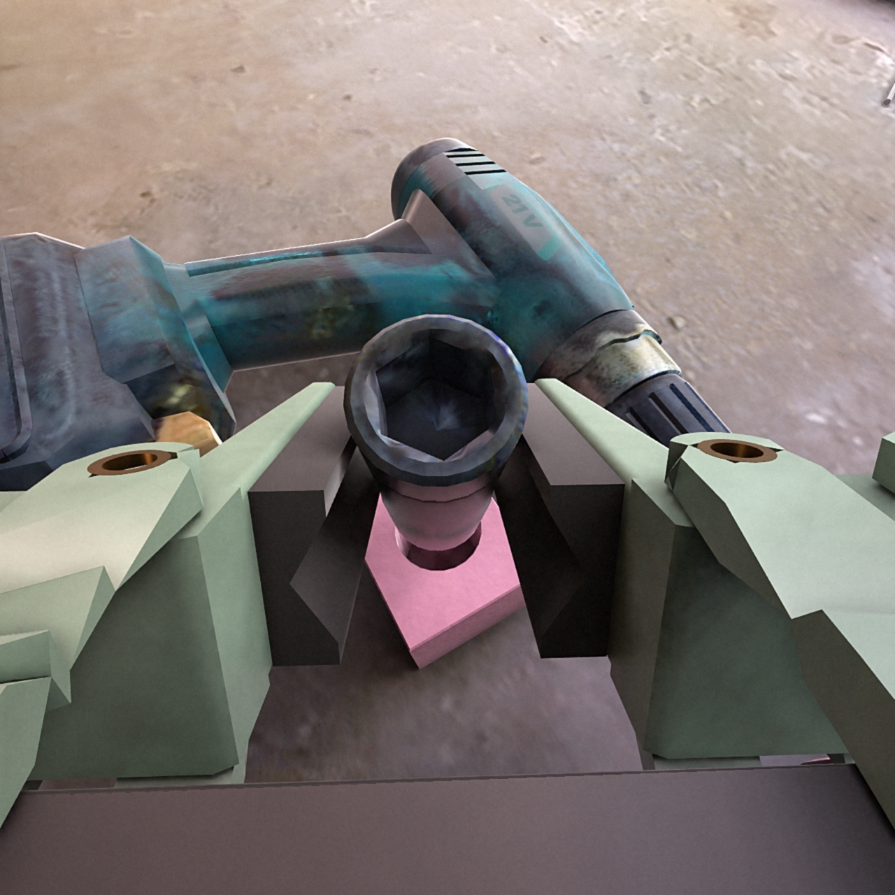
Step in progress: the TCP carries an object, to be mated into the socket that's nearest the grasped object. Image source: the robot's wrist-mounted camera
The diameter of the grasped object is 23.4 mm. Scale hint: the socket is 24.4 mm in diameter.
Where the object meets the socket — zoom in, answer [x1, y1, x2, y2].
[190, 220, 650, 680]
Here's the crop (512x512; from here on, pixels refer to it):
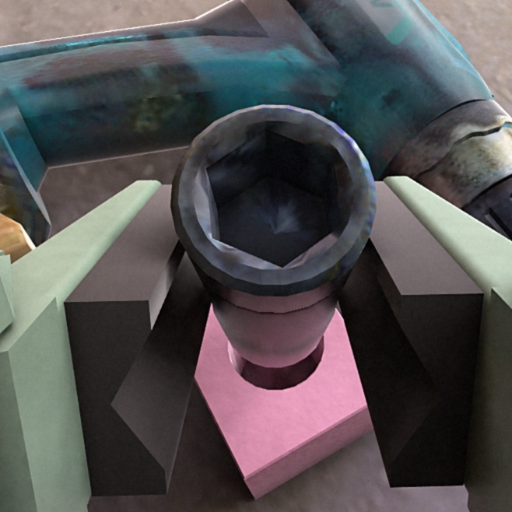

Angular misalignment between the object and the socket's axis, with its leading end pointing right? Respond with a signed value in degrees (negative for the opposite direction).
-1

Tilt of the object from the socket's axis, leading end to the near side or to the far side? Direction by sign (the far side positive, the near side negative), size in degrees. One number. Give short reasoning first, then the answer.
If it were straight, the object would be seen about 23° from end-on
It's seen about 10° from end-on
Its upper end leans 23 - 10 = 13° to the near side, so its leading end points to the far side
Answer: 13

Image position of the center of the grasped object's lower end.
(274, 316)

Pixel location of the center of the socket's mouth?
(276, 342)

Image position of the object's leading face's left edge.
(223, 322)

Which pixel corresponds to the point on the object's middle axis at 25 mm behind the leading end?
(274, 293)

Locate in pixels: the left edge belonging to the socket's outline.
(227, 348)

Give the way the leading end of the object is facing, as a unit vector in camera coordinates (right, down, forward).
[-0.02, 0.28, 0.96]

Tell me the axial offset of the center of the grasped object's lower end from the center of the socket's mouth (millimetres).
16.6

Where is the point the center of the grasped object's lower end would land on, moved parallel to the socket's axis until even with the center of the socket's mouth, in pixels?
(277, 342)
